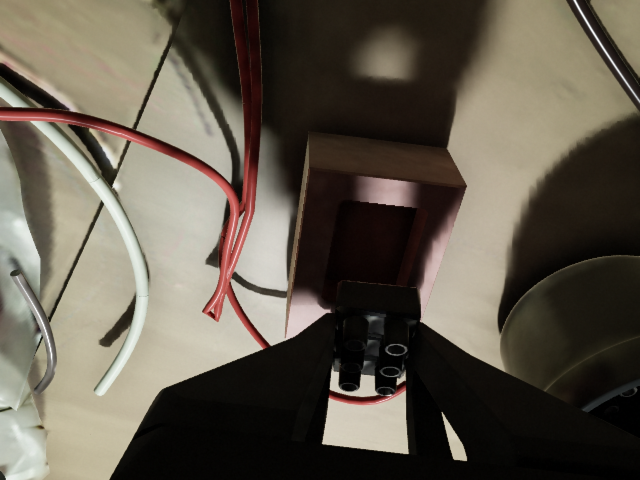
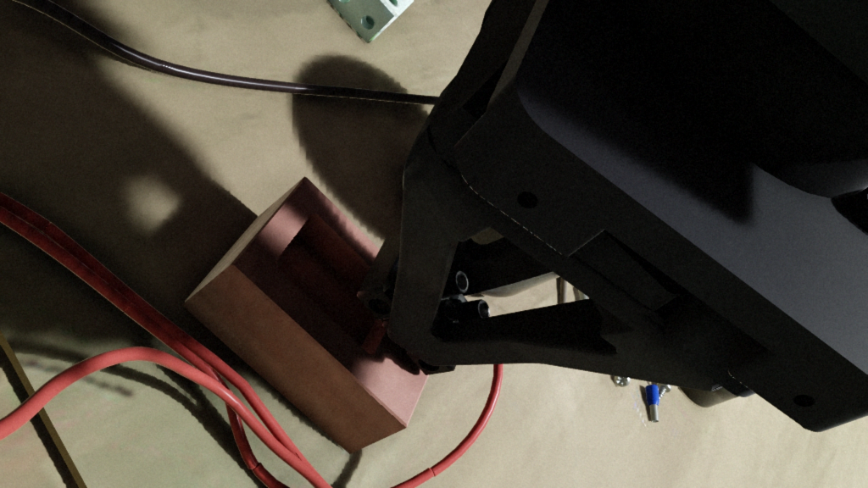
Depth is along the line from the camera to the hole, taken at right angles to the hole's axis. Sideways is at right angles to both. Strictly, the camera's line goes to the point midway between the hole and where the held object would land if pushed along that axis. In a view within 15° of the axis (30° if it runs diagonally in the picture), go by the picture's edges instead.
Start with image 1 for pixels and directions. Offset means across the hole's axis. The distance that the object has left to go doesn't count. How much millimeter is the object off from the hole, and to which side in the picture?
2 mm to the left
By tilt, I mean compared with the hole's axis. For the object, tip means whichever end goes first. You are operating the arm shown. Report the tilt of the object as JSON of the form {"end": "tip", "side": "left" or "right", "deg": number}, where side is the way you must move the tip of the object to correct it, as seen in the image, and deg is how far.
{"end": "tip", "side": "left", "deg": 9}
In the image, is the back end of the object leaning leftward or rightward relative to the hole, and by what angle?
Leftward, 9°
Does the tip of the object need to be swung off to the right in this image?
No.
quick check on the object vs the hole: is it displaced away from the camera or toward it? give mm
away from the camera, 16 mm
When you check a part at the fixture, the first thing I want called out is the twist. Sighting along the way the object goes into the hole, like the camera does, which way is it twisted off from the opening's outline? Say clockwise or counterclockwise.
counterclockwise
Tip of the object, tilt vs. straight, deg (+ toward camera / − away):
11°
